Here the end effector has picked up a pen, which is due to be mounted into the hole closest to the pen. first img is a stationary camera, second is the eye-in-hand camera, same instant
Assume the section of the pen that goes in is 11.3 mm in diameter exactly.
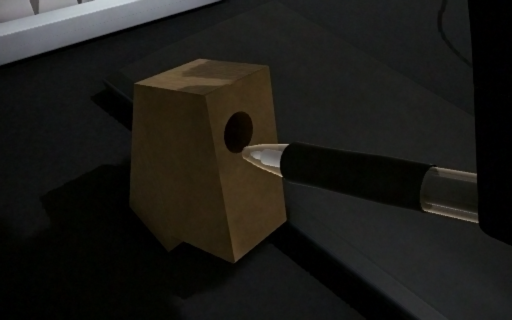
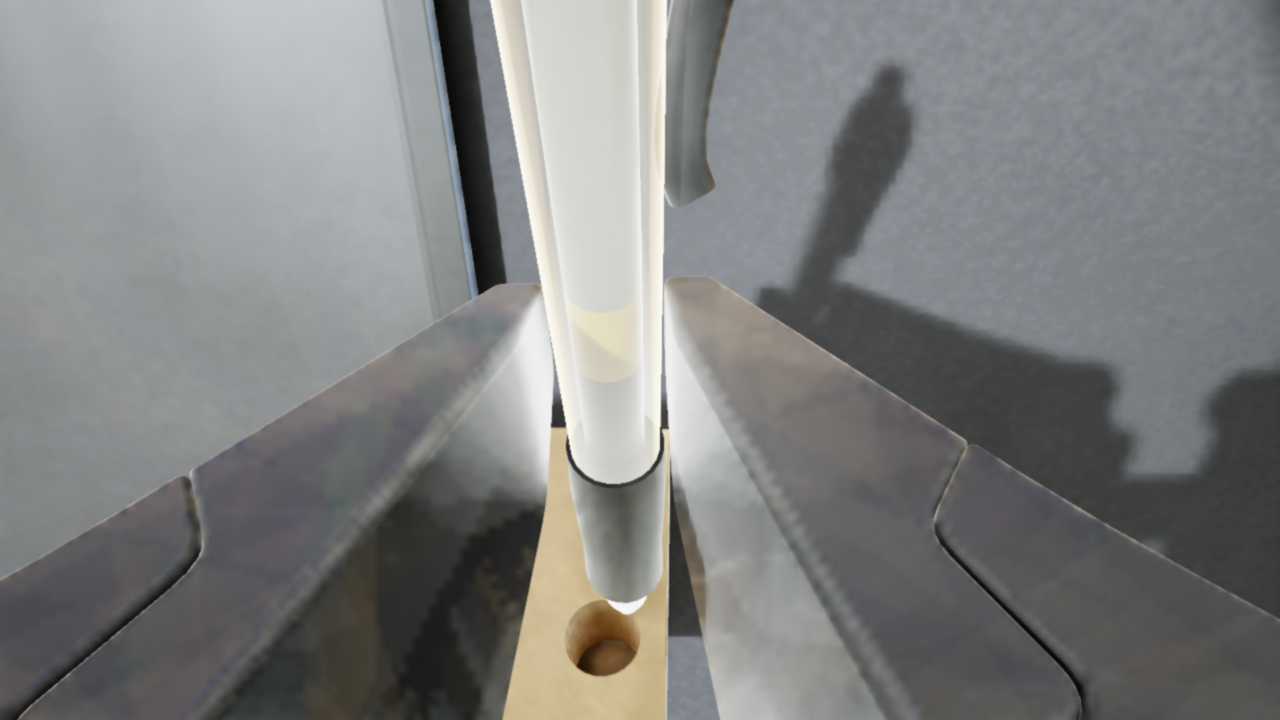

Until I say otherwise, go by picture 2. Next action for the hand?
Tilt the pen's rear end 4° to the far side, pivoting on its leading end. Shift the pen 5 mm left and 3 mm to the near side. Then guide it straight in.
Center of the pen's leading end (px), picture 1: (246,152)
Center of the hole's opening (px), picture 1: (238,132)
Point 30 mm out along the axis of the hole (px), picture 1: (322,150)
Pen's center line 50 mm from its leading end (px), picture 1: (407,184)
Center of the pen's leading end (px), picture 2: (627,603)
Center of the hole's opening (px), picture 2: (602,636)
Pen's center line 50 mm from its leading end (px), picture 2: (615,464)
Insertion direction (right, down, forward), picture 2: [0.03, 0.62, 0.79]
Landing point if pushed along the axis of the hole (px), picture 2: (628,616)
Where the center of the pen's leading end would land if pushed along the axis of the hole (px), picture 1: (231,148)
